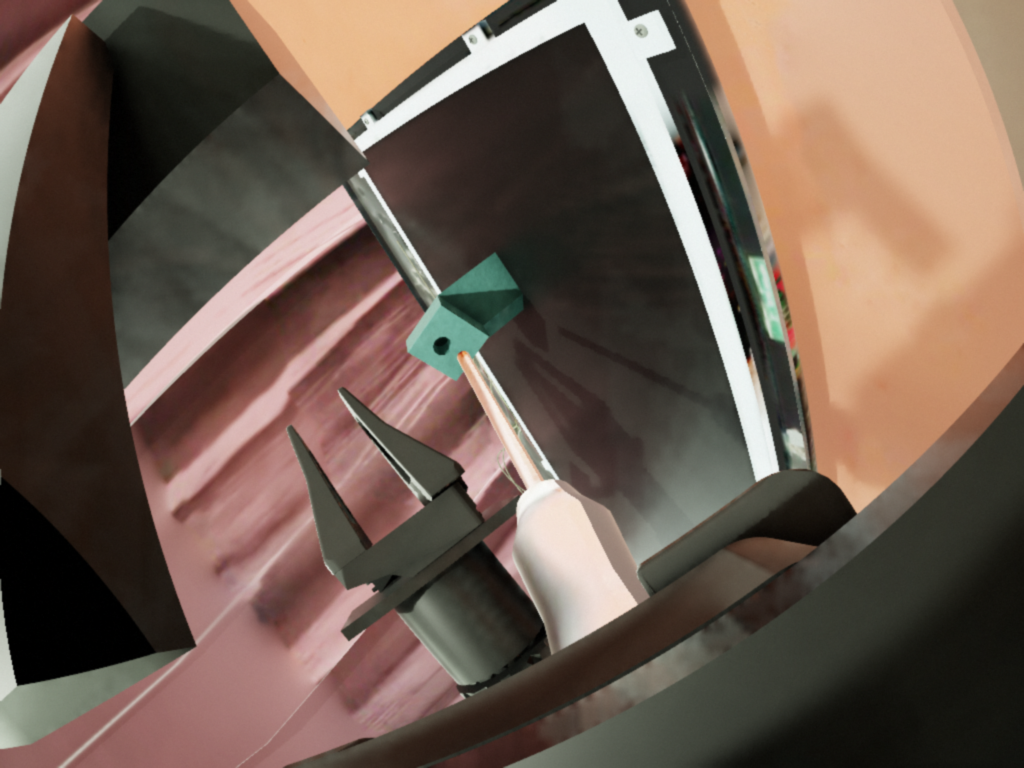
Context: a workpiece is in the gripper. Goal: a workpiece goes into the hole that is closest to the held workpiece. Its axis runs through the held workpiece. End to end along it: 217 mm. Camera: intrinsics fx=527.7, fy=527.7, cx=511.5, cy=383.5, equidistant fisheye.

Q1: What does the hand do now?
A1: Tilt the workpiece's tail end 6 degrees toward the camera, pivoting on its leading end. Move the workpiece 7.5 mm left. Then guide it straight in.

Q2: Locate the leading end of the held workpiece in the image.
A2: x=463, y=356

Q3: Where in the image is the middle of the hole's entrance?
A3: x=442, y=346

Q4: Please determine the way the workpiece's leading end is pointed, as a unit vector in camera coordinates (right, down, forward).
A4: [-0.29, -0.47, 0.83]

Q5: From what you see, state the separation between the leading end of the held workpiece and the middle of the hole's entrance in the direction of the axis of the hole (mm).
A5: 21.7 mm

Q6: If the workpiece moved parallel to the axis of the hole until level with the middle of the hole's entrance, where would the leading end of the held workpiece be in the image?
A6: x=456, y=341

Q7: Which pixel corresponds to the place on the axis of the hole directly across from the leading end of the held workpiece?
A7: x=447, y=361
